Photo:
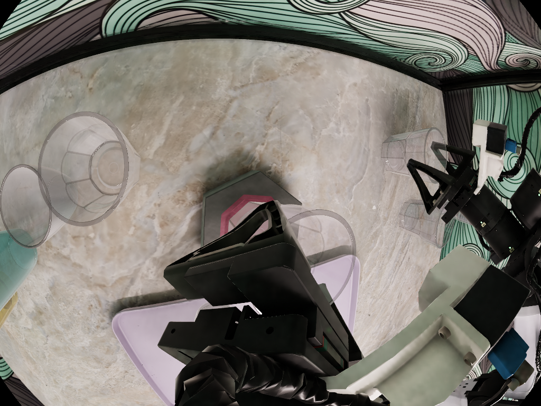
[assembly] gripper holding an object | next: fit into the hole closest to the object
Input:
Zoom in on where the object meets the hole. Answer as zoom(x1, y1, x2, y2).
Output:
zoom(180, 180, 290, 290)
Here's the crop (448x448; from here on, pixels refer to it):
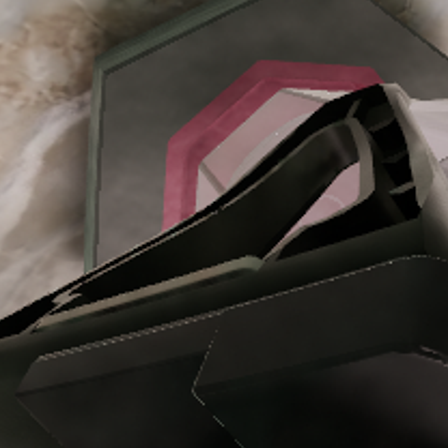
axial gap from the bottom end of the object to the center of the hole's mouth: 18.2 mm
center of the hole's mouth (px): (303, 202)
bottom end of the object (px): (317, 214)
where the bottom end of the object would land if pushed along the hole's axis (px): (295, 195)
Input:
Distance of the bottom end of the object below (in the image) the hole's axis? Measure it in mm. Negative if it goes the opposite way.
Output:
-2.1
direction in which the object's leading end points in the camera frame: [-0.42, -0.18, 0.89]
